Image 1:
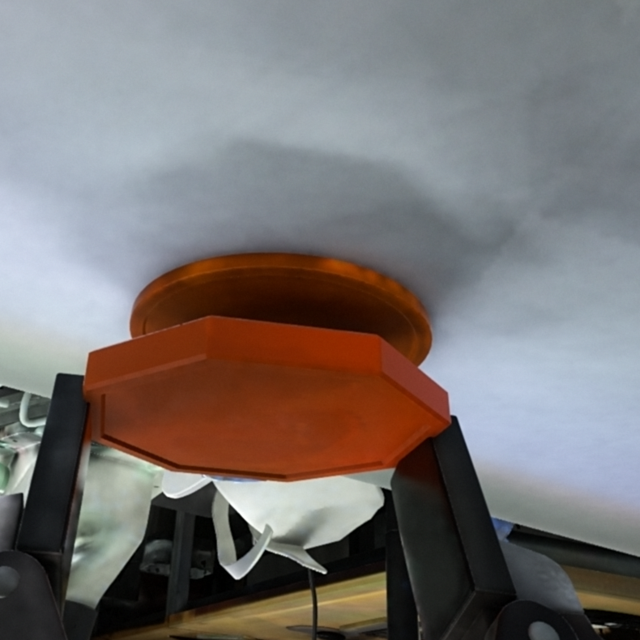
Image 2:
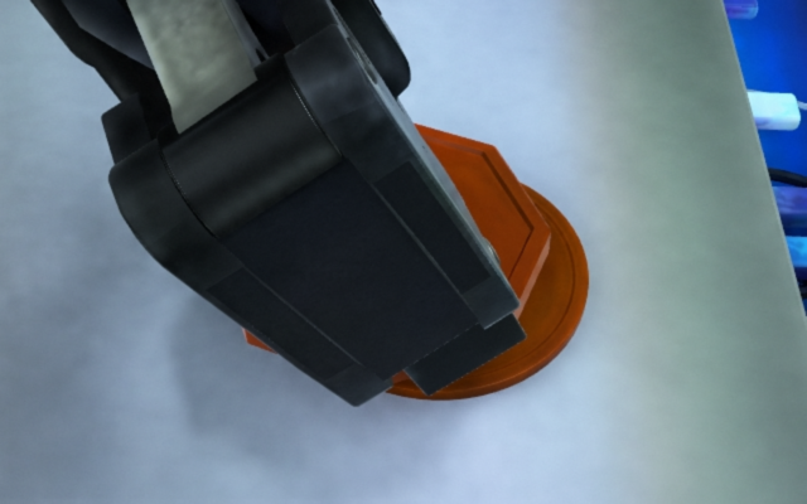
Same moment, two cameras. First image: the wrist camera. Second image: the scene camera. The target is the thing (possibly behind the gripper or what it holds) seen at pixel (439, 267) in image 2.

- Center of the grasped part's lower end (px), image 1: [257, 396]
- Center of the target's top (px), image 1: [276, 345]
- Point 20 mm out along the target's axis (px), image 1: [272, 430]
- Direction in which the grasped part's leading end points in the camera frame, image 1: [0.08, -0.88, 0.48]
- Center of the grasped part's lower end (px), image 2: [379, 250]
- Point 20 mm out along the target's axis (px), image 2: [440, 206]
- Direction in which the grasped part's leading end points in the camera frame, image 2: [0.02, 0.66, 0.75]
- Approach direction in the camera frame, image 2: [0.01, 0.65, 0.76]
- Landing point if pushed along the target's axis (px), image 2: [381, 309]
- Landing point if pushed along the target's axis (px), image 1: [262, 308]

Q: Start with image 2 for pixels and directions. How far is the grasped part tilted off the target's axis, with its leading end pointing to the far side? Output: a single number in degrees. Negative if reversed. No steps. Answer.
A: -1

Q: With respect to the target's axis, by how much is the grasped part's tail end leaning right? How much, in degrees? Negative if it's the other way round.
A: -1

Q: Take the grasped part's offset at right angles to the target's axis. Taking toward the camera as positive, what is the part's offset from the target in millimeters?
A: 12 mm

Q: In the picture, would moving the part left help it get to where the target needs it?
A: No

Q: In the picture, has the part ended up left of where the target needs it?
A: Yes

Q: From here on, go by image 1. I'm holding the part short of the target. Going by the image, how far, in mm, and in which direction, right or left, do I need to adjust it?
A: 3 mm, right
